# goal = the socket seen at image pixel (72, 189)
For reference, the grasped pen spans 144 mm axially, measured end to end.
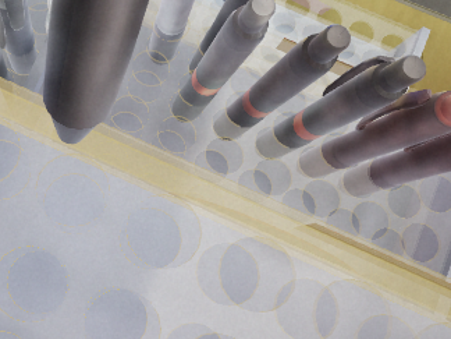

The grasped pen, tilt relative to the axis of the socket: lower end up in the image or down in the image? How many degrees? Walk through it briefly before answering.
Lower end at (70, 135)
30 mm back along its center line: (92, 35)
If it were straight, that would be at (68, 87)
The difference has a component of 54.3 px up in the image
At about 7.99 px/mm, that's 54.3 / 7.99 = 6.8 mm
Its upper end leans asin(6.8 / 30) = 13° that way, so its lower end points down in the image
=> 13 degrees down
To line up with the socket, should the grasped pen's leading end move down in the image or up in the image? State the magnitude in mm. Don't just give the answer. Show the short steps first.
Lower end at (70, 135), socket at (72, 189)
Gap along the axis ≈ 15.5 mm
Pushed straight in, it lands at (70, 152)
Its miss has a component of 37.1 px up in the image
Scale that way ≈ 5.7 px/mm
Offset = 37.1 / 5.7 = 6.5 mm
=> 6.5 mm down
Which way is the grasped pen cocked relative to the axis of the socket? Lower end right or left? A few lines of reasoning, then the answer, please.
Lower end at (70, 135)
30 mm back along its center line: (92, 35)
If it were straight, that would be at (68, 87)
The difference has a component of 23.2 px right
At about 8.3 px/mm, that's 23.2 / 8.3 = 2.8 mm
Its upper end leans asin(2.8 / 30) = 5° that way, so its lower end points left
=> Left
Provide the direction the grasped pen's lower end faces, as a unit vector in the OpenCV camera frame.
[-0.10, 0.45, 0.89]
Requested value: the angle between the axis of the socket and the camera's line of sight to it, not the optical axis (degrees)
7
